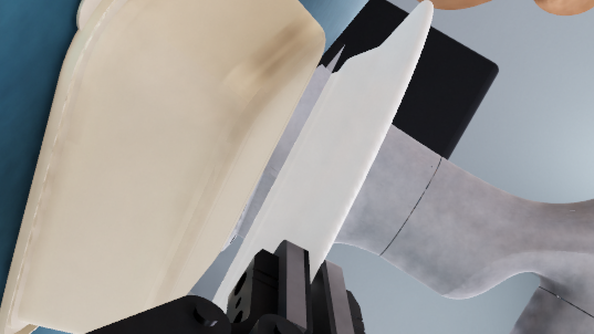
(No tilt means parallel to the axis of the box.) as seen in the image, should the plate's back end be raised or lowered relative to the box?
it should be lowered.
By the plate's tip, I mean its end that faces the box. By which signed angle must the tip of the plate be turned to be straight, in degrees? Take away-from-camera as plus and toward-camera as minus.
+5°
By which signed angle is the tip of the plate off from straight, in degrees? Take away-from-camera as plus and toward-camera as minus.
-5°
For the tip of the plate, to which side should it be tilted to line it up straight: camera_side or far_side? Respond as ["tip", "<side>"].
["tip", "far_side"]
